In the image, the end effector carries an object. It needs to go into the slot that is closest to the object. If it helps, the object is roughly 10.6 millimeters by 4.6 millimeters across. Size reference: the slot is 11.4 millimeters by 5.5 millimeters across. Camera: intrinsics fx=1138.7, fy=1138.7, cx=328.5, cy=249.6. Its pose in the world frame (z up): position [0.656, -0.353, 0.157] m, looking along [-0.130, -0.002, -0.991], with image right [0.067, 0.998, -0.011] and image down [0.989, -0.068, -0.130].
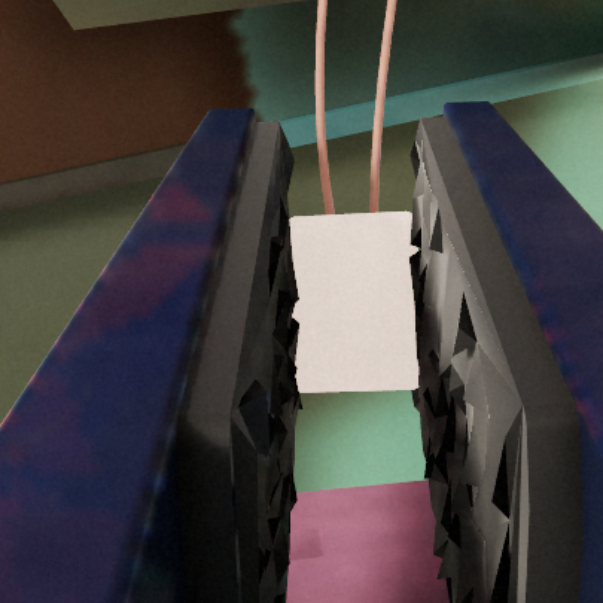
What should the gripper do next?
Swing the object's rear end 4° left and 18° closer to the camera, pivoting on its leading end. Roll it 9° counterclockwise, as seen from its rear end. Shift the object 0.0097 m left and 0.0033 m farther from the camera. Then push it straight in.
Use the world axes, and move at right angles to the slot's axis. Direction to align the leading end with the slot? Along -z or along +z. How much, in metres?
-z, 0.0027 m
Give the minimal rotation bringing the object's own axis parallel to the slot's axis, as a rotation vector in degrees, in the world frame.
[1, 18, 3]
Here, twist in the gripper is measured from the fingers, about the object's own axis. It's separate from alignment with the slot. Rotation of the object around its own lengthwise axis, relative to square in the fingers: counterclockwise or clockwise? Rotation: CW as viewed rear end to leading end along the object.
Clockwise
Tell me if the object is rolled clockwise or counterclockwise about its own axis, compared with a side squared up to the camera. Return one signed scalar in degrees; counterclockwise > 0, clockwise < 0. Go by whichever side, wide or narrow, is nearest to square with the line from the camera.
-7
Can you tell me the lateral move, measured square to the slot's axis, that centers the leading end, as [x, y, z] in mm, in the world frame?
[-0.8, -9.8, -2.7]
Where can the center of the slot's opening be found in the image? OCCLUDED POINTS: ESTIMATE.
[261, 547]
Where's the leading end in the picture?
[358, 390]
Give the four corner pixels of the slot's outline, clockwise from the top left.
[199, 539], [324, 526], [326, 556], [194, 569]
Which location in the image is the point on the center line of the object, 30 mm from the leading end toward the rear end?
[346, 36]
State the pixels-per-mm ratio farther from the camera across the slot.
5.5
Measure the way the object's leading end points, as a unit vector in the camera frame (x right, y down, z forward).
[0.03, 1.00, -0.08]
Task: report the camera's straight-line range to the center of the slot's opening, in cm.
10.5 cm
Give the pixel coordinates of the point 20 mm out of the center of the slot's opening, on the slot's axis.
[235, 333]
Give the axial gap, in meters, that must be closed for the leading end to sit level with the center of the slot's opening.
0.0149 m
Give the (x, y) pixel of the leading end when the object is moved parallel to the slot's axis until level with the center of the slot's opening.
[373, 552]
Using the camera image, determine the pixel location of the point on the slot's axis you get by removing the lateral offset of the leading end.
[242, 389]
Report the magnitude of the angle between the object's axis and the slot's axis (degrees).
19°
